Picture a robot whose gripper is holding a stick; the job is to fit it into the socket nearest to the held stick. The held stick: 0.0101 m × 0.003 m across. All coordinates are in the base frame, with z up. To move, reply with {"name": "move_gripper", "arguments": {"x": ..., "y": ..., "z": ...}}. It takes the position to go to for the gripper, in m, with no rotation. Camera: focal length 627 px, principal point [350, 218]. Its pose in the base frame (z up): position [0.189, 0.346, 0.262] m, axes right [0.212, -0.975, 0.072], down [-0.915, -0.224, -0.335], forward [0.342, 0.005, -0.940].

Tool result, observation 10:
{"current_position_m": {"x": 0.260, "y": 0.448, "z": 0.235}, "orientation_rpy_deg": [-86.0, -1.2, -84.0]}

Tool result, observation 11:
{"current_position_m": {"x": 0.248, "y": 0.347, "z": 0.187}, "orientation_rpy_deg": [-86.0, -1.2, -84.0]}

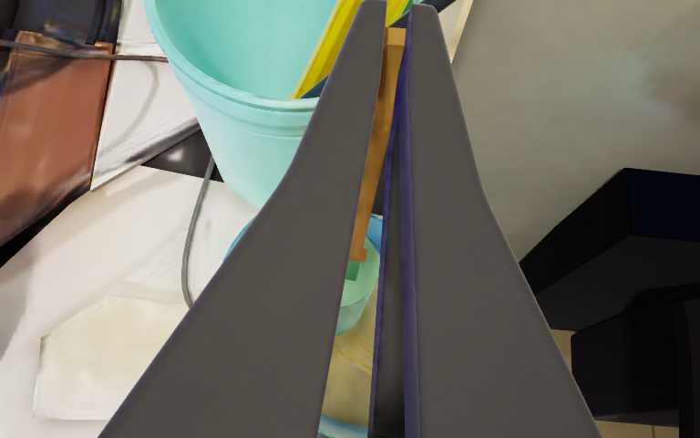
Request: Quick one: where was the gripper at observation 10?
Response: {"x": 0.260, "y": 0.448, "z": 0.235}

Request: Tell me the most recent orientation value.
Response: [-86.0, -1.2, -84.0]

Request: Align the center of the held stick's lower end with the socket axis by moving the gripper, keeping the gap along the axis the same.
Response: {"name": "move_gripper", "arguments": {"x": 0.246, "y": 0.351, "z": 0.187}}
